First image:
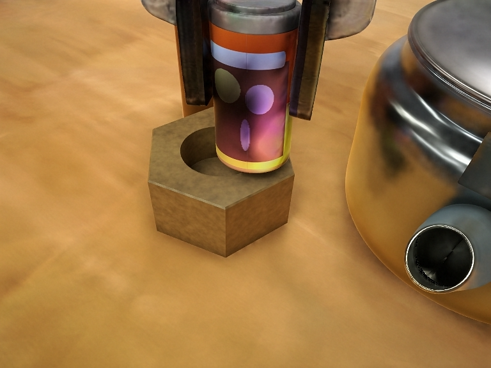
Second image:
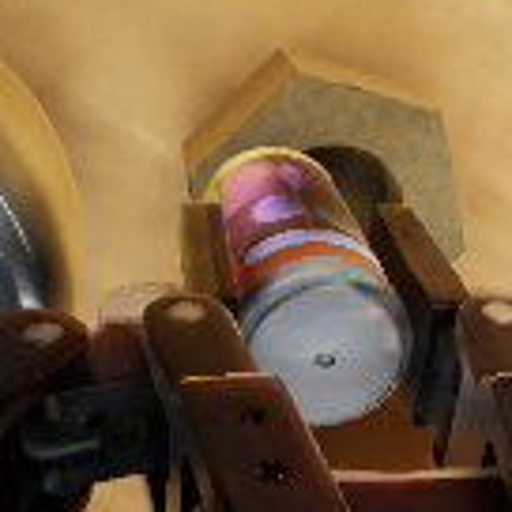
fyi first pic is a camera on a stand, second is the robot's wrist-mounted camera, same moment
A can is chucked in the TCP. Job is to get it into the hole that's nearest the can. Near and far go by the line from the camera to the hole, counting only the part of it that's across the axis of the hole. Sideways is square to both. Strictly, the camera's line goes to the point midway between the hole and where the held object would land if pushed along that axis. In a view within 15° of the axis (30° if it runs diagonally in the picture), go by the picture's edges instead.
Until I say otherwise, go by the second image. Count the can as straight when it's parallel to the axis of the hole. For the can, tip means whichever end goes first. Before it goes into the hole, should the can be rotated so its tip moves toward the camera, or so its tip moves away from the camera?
It should be rotated so its tip moves away from the camera.

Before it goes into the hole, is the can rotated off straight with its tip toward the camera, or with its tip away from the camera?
It's rotated with its tip toward the camera.

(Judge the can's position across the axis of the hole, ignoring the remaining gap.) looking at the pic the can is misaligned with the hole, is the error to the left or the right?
to the left

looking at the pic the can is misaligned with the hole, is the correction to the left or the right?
to the right

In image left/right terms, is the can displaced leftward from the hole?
Yes

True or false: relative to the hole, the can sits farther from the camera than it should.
False

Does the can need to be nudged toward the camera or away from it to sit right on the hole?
Away from it
